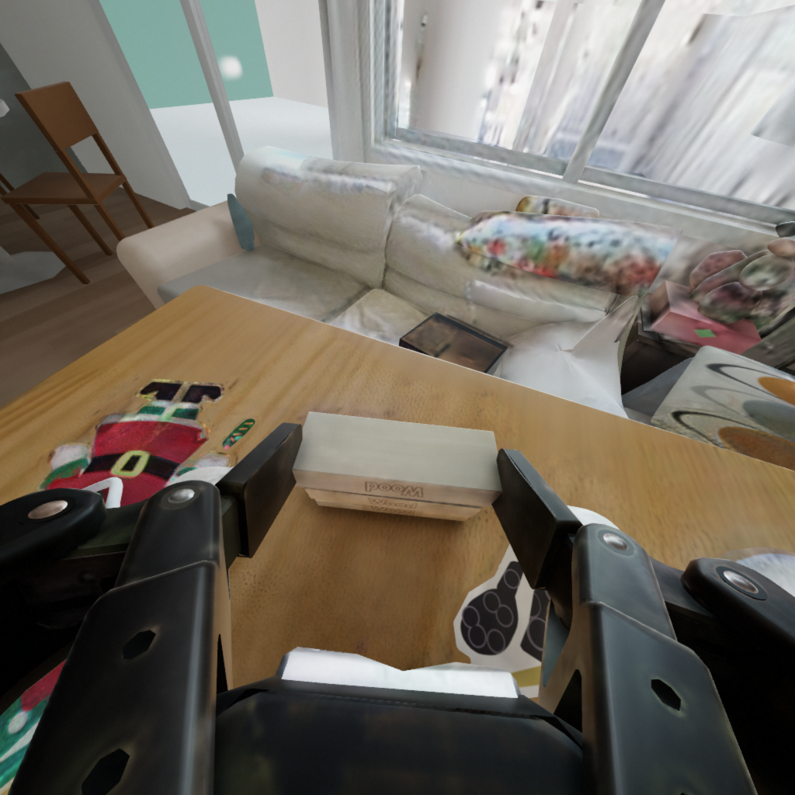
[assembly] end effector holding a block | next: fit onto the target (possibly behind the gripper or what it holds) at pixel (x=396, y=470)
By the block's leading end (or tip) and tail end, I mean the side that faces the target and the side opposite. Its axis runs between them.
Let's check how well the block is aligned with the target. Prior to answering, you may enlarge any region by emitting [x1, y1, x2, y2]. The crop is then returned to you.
[150, 290, 520, 660]
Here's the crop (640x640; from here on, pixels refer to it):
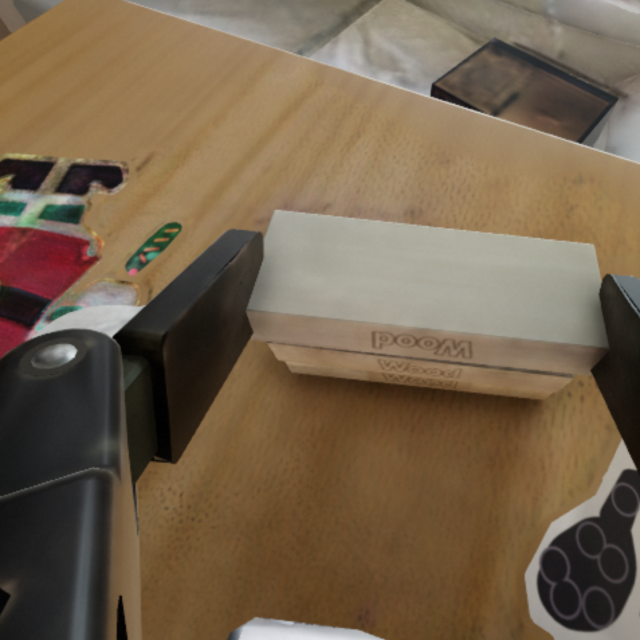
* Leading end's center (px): [425, 305]
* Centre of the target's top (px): [425, 312]
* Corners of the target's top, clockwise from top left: [291, 252], [567, 284], [576, 380], [264, 343]
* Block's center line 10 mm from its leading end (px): [429, 284]
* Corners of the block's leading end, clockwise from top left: [283, 244], [574, 275], [590, 376], [250, 340]
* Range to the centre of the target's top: 12.4 cm
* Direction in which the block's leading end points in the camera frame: [-0.08, 0.66, 0.75]
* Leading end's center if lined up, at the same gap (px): [428, 296]
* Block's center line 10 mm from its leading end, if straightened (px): [429, 287]
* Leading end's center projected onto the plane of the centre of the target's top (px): [423, 321]

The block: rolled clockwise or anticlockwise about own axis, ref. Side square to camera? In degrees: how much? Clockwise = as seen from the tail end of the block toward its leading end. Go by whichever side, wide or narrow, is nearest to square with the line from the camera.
Anticlockwise, 4°

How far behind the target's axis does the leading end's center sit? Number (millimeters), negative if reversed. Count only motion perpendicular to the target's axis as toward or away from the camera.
-2.3

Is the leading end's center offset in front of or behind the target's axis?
In front

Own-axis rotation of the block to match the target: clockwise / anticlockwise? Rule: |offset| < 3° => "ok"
ok

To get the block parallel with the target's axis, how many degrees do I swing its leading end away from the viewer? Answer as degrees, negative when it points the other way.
5

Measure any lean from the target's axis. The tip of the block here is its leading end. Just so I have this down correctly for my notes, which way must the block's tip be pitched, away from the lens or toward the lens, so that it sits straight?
Away
